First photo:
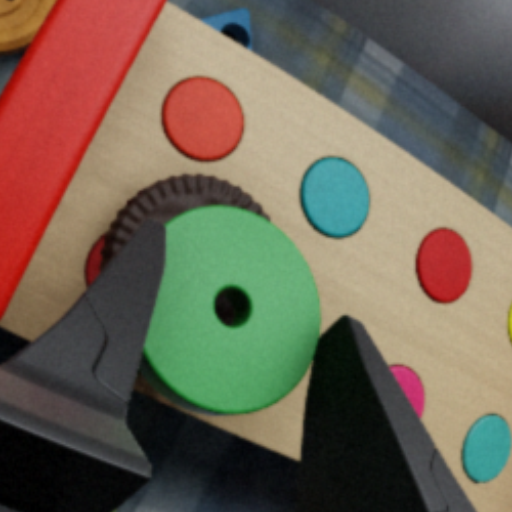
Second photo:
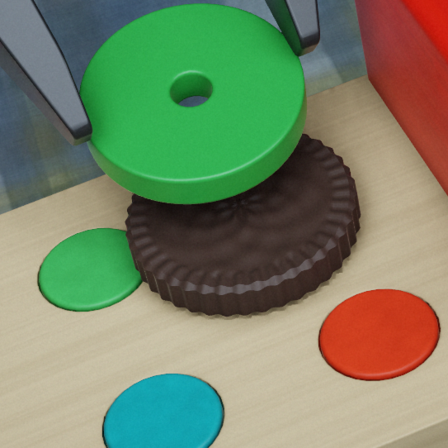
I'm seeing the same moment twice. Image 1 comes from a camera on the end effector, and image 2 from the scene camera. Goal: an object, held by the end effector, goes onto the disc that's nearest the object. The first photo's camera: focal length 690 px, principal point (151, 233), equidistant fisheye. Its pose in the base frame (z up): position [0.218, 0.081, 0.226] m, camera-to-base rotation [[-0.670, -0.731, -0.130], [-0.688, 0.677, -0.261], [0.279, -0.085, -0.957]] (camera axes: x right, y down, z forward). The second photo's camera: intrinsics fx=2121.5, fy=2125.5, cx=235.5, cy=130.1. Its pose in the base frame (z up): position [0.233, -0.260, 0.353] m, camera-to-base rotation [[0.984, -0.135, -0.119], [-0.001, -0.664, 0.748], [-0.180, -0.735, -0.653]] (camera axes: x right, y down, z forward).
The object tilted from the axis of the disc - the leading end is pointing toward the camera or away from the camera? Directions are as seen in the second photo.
Away
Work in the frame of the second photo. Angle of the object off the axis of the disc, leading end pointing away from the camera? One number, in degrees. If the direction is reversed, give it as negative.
+11.6
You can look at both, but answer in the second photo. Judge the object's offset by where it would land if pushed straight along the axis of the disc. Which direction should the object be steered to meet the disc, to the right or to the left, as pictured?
It should be steered to the right.
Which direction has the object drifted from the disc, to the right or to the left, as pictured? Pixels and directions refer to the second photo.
It has drifted to the left.
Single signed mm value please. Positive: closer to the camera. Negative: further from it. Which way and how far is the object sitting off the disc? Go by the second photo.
-9.5
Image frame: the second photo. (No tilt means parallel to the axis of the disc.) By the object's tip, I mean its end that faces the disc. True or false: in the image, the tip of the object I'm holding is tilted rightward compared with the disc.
False
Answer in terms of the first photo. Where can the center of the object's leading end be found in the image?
(216, 313)
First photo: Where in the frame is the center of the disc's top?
(200, 269)
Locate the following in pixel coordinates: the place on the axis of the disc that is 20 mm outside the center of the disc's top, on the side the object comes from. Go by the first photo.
(234, 265)
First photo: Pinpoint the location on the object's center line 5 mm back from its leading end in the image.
(227, 309)
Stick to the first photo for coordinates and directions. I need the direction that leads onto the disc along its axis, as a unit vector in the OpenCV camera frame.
[-0.28, 0.08, 0.96]
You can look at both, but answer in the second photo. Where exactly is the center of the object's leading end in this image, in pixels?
(195, 113)
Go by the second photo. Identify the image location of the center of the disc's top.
(238, 201)
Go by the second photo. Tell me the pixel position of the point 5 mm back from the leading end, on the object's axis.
(192, 97)
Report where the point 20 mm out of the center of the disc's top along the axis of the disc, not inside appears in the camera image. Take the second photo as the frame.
(219, 124)
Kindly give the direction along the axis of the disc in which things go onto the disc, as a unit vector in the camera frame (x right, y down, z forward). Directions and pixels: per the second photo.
[0.18, 0.74, 0.65]
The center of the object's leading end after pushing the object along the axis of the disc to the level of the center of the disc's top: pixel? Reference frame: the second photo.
(211, 174)
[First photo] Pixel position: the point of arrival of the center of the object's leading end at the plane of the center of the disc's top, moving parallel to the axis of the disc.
(191, 311)
